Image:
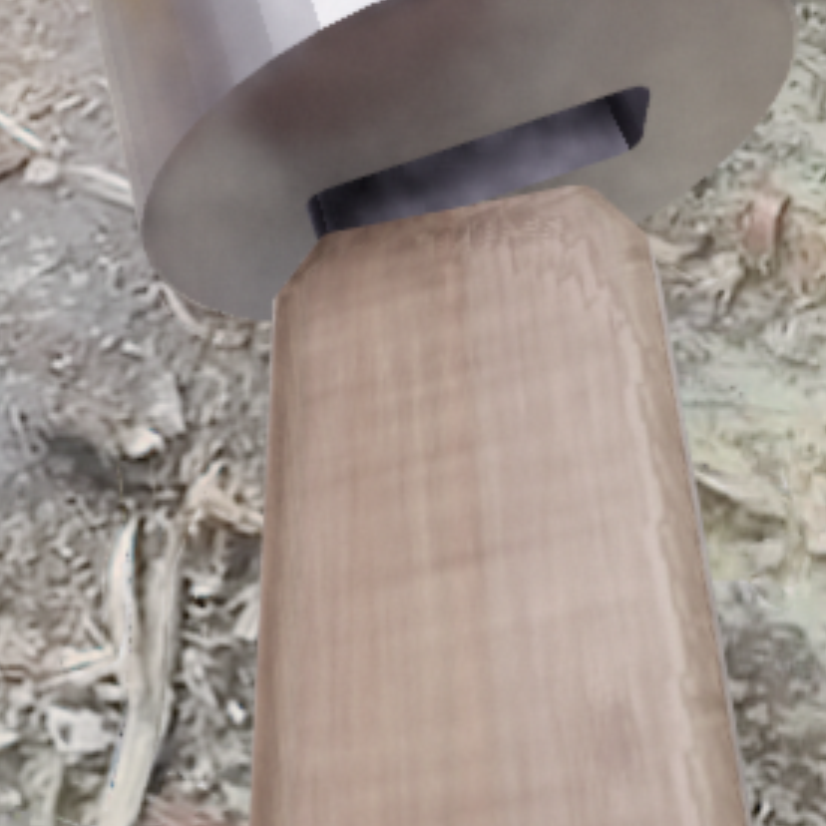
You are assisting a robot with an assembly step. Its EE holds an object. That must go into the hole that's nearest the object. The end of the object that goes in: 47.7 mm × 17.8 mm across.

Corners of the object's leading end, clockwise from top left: [300, 237], [598, 176], [622, 237], [341, 290]
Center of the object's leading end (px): [461, 237]
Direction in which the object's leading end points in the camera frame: [-0.02, -0.79, 0.61]
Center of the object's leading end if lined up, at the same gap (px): [509, 245]

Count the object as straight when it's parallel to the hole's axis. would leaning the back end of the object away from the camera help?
yes

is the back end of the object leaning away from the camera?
no

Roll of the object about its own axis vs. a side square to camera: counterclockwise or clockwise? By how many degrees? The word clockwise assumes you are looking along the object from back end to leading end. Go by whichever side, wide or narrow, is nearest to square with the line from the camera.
Counterclockwise, 15°
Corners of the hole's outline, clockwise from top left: [298, 197], [651, 80], [642, 147], [324, 254]
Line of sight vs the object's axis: 58°
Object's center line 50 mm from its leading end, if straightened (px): [609, 638]

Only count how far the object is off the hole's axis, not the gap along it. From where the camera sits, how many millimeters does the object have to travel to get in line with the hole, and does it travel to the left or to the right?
5.5 mm, to the right

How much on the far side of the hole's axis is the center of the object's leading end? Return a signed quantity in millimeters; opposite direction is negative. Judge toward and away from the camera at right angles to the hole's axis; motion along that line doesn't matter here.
-8.2

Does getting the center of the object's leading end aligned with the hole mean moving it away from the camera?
Yes
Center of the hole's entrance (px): [480, 171]

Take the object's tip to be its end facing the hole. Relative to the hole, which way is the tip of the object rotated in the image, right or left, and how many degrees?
Right, 14 degrees
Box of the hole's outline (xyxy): [298, 80, 651, 254]

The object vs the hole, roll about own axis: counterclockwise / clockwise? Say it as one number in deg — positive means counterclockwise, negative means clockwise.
11

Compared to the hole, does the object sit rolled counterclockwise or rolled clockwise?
Counterclockwise
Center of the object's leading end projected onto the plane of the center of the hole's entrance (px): [433, 160]
